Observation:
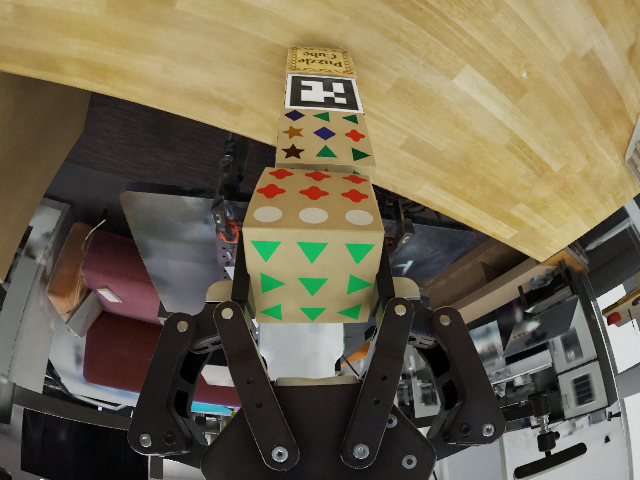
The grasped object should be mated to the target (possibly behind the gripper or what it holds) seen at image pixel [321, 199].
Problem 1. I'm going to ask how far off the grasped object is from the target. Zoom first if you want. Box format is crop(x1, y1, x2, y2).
crop(220, 140, 460, 380)
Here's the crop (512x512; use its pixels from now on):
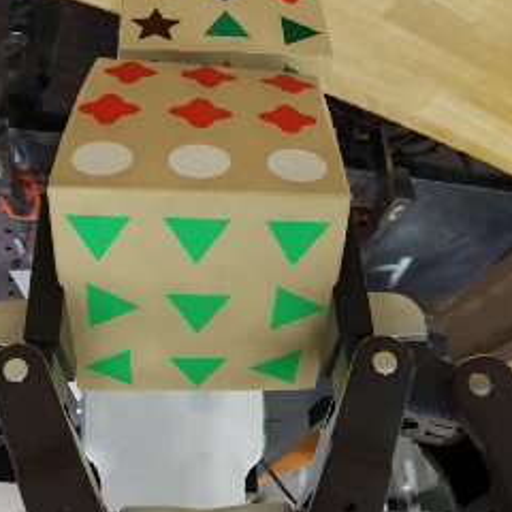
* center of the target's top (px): (217, 127)
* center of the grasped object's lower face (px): (195, 160)
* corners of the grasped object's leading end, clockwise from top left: (91, 56), (318, 74), (283, 247), (89, 236)
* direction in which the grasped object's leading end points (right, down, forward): [-0.04, -0.59, 0.81]
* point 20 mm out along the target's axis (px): (219, 182)
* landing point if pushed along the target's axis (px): (194, 119)

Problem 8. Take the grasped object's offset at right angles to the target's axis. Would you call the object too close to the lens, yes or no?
Yes

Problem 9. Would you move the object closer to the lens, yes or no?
No

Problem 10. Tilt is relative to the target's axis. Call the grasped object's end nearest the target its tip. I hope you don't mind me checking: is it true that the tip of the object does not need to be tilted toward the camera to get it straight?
No

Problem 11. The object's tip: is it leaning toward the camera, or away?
away
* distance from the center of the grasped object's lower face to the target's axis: 0.0071 m
